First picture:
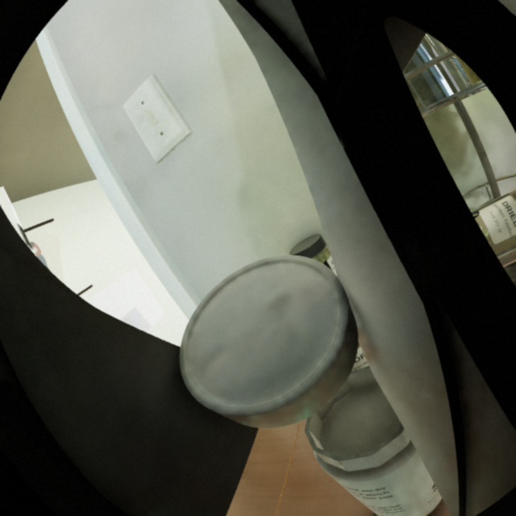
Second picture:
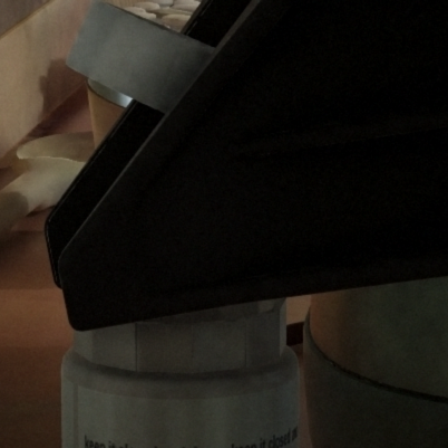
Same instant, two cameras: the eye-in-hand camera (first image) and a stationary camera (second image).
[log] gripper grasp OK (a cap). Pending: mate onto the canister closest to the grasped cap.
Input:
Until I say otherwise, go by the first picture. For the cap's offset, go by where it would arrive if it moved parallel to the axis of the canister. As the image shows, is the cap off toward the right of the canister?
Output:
No

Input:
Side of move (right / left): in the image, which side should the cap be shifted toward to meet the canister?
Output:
Right

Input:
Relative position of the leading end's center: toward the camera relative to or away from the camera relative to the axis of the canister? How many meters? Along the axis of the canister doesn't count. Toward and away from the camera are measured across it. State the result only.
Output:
away, 0.0031 m

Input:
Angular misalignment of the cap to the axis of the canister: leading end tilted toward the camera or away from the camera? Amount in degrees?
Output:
away, 25°

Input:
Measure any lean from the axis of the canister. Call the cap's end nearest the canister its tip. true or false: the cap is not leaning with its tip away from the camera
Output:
false
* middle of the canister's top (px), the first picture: [357, 408]
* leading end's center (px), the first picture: [275, 347]
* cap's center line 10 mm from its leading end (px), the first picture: [256, 326]
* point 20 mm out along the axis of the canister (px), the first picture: [331, 367]
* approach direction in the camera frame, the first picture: [0.54, 0.83, 0.17]
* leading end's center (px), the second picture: [181, 115]
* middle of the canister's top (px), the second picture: [180, 300]
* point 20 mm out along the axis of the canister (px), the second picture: [179, 183]
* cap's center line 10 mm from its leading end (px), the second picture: [205, 58]
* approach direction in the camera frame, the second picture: [0.00, 0.98, 0.21]
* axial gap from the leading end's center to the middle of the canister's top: 0.0331 m
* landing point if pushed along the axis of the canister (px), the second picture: [181, 313]
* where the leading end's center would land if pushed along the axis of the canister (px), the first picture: [329, 419]

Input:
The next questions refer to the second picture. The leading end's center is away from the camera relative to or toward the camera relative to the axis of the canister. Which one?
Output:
toward
